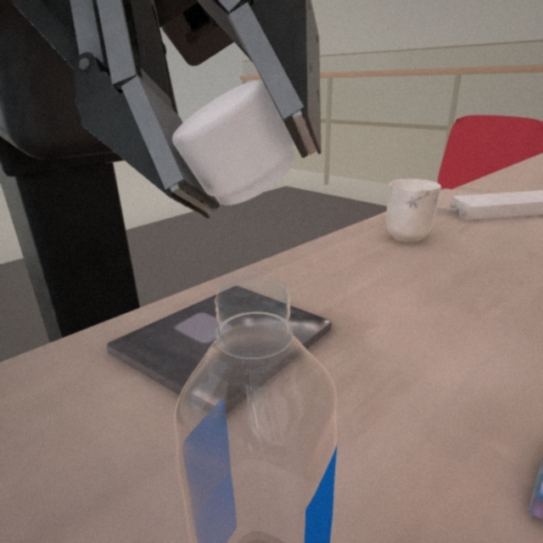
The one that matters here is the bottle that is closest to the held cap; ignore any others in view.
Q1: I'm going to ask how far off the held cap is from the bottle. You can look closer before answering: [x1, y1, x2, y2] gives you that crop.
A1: [110, 60, 410, 360]
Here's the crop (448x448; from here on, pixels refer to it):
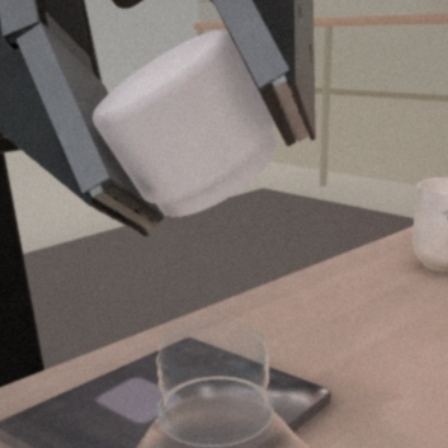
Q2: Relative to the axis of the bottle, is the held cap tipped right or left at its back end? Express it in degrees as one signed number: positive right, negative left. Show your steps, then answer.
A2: Bottom at (218, 175)
20 mm back along its center line: (168, 92)
If it were straight, that would be at (214, 76)
The difference has a component of 46.6 px left
At about 4.98 px/mm, that's 46.6 / 4.98 = 9.4 mm
Its back end leans asin(9.4 / 20) = 28° that way, so its bottom points right
=> -28
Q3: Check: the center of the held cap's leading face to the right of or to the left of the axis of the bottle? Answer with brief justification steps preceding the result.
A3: Bottom at (218, 175), bottle at (212, 351)
Gap along the axis ≈ 40.9 mm
Pushed straight on, it lands at (224, 342)
Its miss has a component of 12.1 px right
Scale that way ≈ 4.13 px/mm
Offset = 12.1 / 4.13 = 2.9 mm
=> Right
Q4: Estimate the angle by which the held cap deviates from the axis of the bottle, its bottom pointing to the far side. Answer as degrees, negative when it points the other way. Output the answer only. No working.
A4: +9
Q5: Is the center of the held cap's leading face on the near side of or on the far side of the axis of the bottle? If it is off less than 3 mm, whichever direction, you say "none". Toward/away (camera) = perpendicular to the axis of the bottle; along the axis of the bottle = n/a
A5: Far side
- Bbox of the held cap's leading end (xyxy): [161, 136, 278, 217]
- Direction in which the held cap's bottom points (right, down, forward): [0.48, 0.71, 0.52]
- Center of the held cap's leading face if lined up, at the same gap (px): (204, 180)
